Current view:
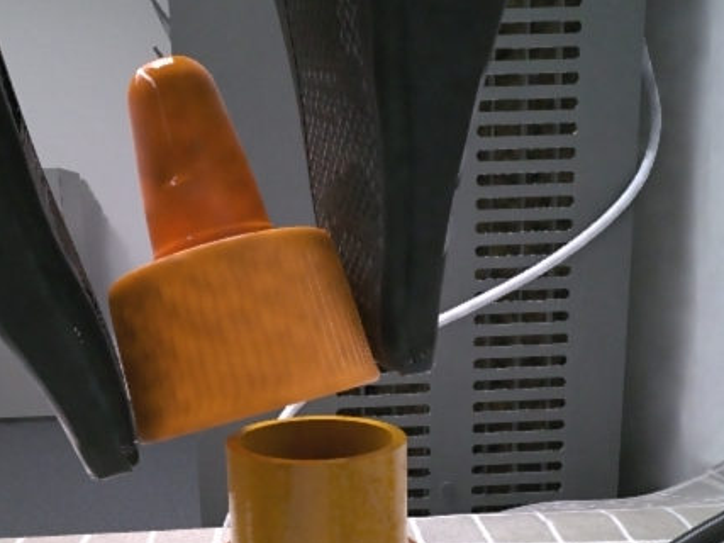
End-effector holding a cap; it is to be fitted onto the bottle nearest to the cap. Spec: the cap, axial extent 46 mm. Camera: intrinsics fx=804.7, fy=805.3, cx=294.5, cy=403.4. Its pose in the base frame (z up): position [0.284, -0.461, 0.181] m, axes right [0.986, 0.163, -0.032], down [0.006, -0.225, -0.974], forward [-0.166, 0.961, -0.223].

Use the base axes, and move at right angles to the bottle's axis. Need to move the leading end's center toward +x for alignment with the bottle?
Yes

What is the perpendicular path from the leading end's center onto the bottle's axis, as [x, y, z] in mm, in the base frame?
[5.7, 9.2, 0.0]

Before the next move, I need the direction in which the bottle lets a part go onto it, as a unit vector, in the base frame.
[0.00, 0.00, -1.00]

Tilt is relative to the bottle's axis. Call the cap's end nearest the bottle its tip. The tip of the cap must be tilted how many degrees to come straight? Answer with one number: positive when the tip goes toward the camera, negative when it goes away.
-12°

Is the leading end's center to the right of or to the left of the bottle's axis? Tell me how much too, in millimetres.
Left, 7.2 mm

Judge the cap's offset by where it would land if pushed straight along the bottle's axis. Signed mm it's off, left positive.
7.2 mm

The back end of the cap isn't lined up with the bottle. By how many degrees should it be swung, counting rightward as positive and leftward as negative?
+14°

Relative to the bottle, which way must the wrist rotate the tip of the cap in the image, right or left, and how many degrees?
Left, 14 degrees

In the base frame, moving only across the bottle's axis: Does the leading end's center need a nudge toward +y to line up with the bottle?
Yes

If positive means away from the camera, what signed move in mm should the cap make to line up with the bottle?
+8.0 mm
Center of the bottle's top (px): (316, 437)
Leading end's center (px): (261, 412)
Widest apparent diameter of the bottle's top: 180 px
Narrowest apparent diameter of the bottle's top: 48 px
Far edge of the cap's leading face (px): (270, 408)
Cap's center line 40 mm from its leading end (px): (177, 110)
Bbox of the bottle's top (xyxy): [226, 416, 406, 464]
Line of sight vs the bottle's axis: 75°
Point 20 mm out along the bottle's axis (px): (312, 293)
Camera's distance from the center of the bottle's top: 11.2 cm
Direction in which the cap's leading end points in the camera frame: [0.27, 0.96, 0.01]
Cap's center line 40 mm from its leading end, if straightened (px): (247, 80)
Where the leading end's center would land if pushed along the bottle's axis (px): (263, 455)
